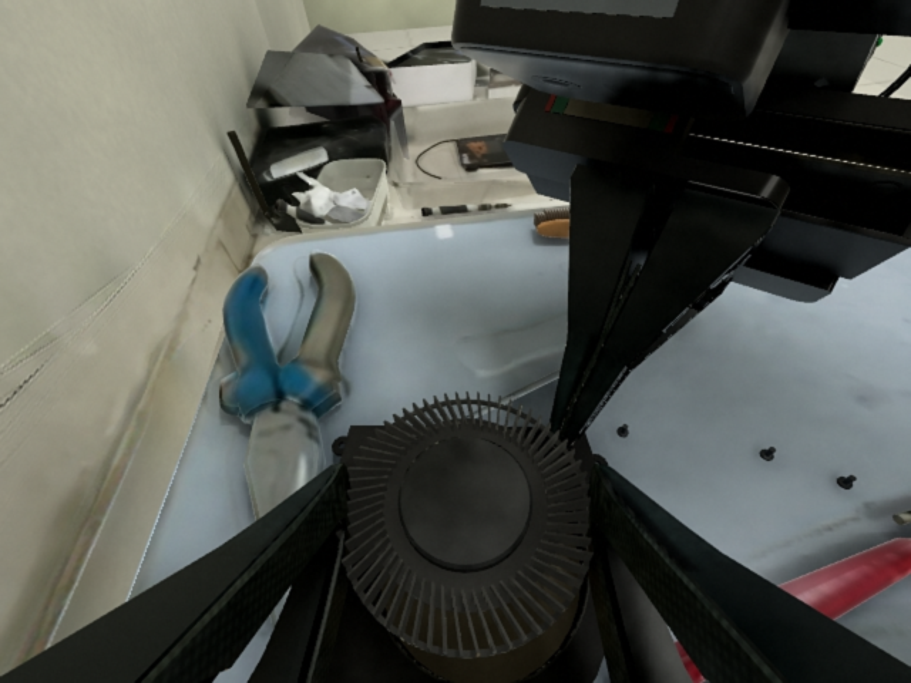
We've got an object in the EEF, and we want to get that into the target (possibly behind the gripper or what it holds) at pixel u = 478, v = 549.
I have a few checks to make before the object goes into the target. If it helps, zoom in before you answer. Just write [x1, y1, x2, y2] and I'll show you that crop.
[250, 193, 740, 683]
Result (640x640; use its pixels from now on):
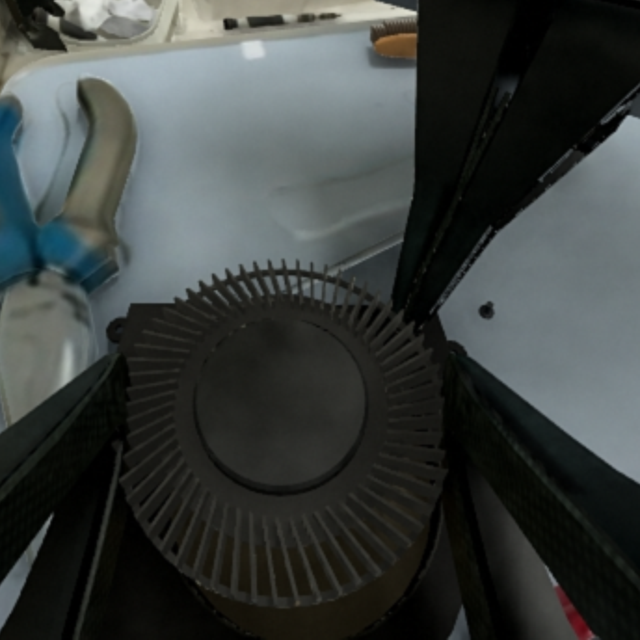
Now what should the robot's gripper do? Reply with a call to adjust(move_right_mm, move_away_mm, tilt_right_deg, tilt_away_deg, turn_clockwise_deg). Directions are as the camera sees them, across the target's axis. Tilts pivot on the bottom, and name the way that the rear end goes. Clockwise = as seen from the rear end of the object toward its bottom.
adjust(2.5, -2.8, -1, -2, 0)
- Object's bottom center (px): [280, 405]
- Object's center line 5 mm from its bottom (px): [280, 393]
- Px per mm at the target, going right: 4.6
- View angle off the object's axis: 22.0°
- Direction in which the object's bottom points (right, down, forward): [0.04, 0.69, 0.73]
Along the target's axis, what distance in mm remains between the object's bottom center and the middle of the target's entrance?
Can't tell exactly from nearly end-on: probably 25 to 39 mm. A side view would settle it.
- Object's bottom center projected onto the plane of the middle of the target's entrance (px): [285, 452]
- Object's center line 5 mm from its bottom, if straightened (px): [279, 394]
